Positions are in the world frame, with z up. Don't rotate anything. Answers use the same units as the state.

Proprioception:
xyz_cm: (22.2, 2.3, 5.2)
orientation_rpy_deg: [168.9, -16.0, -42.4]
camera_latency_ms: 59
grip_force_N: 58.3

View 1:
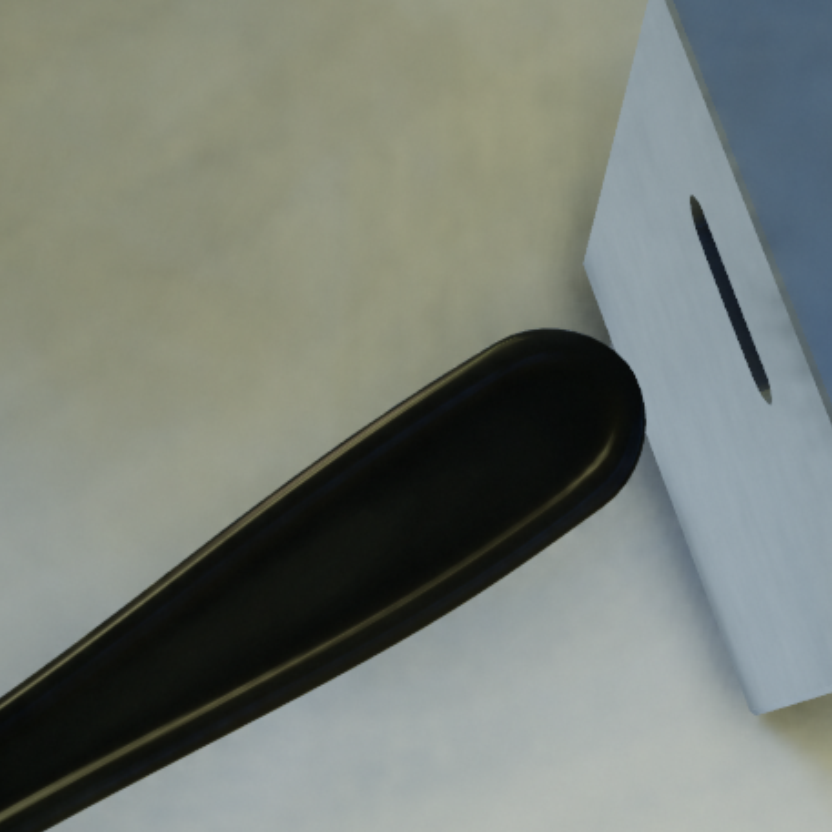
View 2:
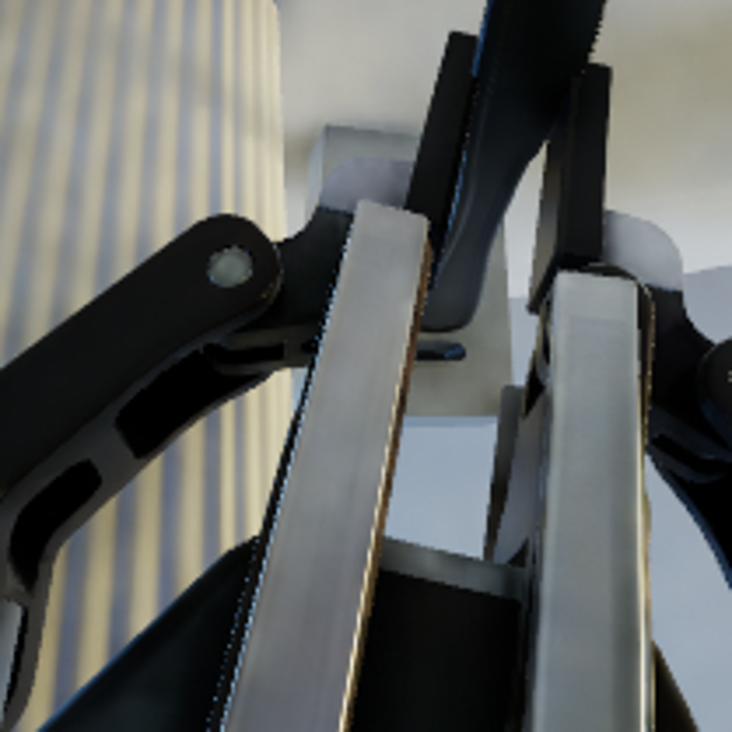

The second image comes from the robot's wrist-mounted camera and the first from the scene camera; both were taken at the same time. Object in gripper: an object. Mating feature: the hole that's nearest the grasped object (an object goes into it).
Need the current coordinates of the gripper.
(22.2, 2.3, 5.2)
